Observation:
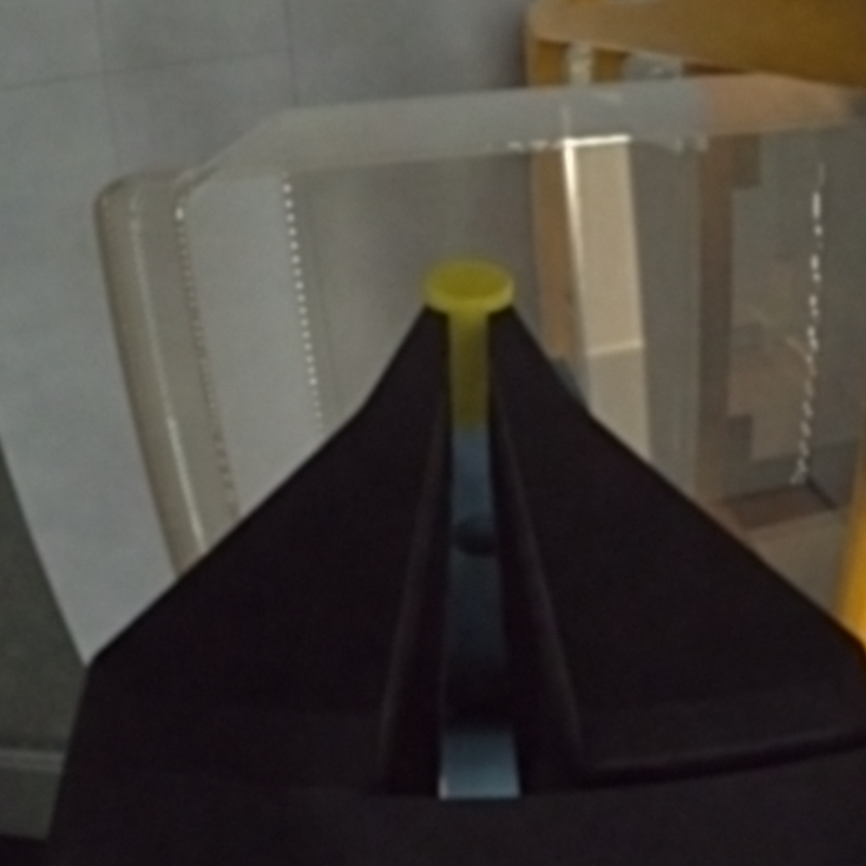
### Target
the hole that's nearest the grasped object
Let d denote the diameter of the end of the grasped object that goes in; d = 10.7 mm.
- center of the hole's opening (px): (486, 534)
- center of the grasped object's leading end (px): (464, 423)
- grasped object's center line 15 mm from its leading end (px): (466, 336)
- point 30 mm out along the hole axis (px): (478, 365)
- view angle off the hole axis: 54.5 deg
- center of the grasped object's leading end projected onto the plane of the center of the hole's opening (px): (472, 540)
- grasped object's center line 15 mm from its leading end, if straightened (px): (459, 328)
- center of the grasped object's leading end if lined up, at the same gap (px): (480, 417)

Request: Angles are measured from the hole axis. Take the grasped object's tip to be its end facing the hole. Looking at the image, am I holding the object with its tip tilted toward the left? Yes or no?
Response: Yes

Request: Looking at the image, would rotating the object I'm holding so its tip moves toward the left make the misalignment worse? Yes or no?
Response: Yes

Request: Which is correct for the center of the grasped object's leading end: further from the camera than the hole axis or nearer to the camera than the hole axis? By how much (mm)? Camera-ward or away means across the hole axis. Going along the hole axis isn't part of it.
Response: 1 mm nearer

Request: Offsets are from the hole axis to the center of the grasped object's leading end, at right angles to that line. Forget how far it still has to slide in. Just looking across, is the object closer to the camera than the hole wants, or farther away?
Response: closer

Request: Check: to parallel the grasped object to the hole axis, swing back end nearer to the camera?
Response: no
